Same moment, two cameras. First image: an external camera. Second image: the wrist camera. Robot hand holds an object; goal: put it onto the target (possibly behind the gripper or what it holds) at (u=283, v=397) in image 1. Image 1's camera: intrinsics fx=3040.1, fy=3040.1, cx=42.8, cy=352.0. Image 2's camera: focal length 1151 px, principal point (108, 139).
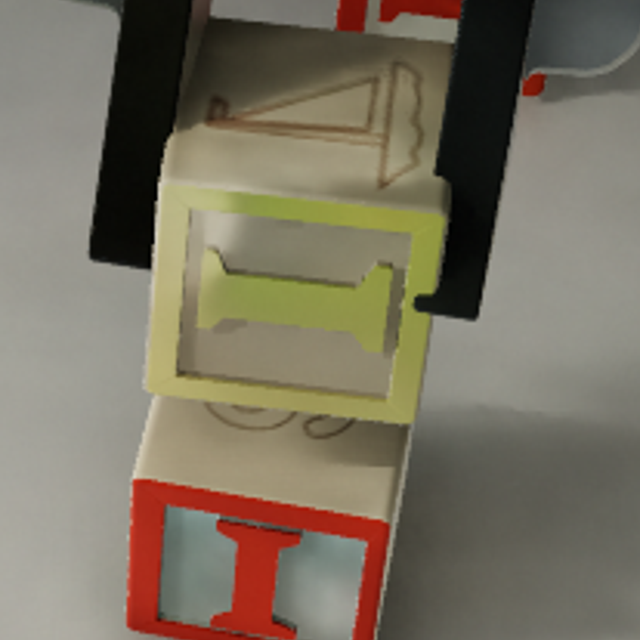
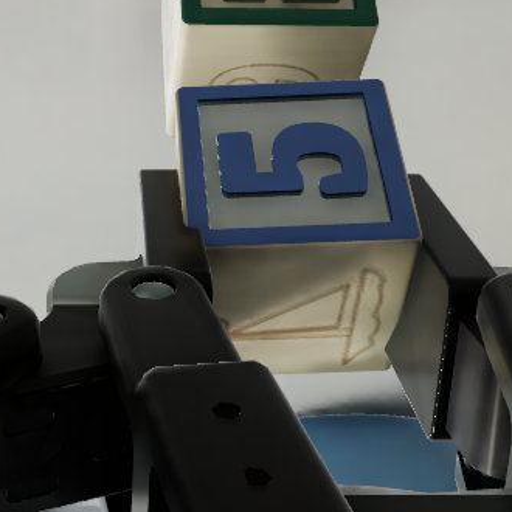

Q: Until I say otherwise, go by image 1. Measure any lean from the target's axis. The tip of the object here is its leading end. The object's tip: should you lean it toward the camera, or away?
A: away
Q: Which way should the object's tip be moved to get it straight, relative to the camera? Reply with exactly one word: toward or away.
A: away
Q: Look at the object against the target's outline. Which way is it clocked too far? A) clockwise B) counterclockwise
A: B
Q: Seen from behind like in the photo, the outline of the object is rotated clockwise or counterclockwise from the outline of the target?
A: counterclockwise
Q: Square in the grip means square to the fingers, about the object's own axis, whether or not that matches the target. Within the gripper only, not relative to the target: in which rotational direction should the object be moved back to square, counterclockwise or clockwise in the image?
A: Clockwise
